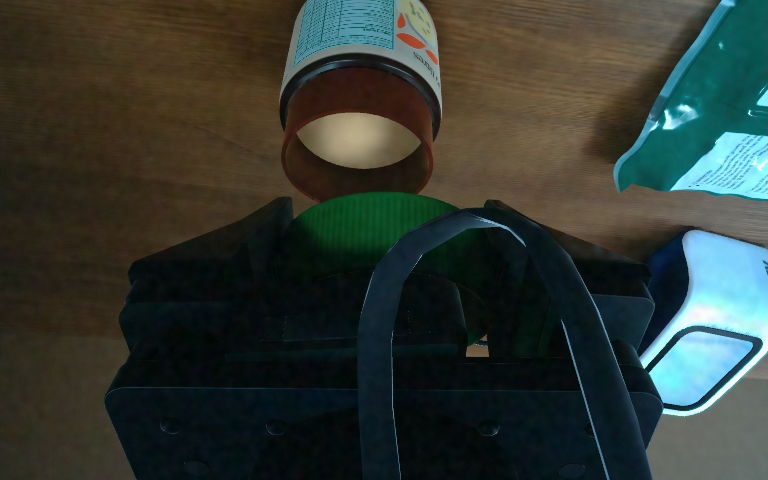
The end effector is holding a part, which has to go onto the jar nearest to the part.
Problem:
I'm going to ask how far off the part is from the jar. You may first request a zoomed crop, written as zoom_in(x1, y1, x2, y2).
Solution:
zoom_in(130, 20, 580, 470)
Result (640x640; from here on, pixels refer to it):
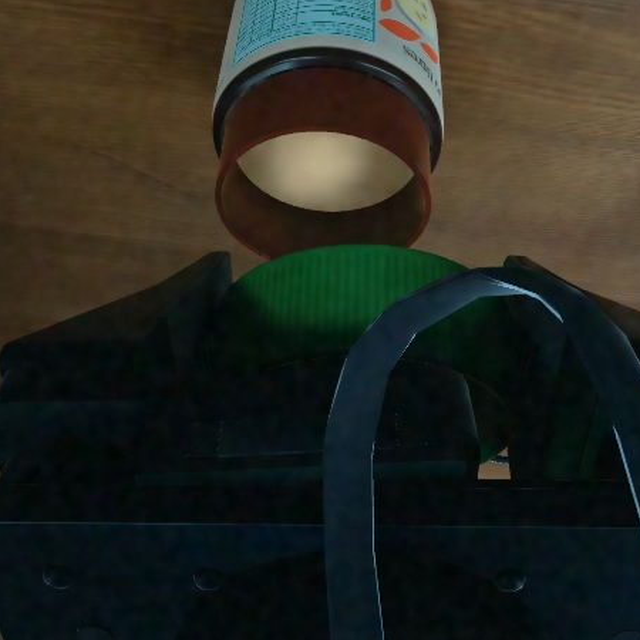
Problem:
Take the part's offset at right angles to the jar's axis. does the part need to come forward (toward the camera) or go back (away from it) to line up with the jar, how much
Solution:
back, 10.8 mm
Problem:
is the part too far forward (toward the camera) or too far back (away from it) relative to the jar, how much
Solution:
too far forward, 10.8 mm
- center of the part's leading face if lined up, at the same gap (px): (313, 356)
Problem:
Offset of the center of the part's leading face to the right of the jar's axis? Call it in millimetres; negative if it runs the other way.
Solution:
11.6
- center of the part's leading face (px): (363, 334)
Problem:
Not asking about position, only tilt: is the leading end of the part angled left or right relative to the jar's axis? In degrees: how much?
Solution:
0.5° left
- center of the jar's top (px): (323, 207)
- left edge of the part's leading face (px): (215, 328)
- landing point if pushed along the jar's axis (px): (367, 182)
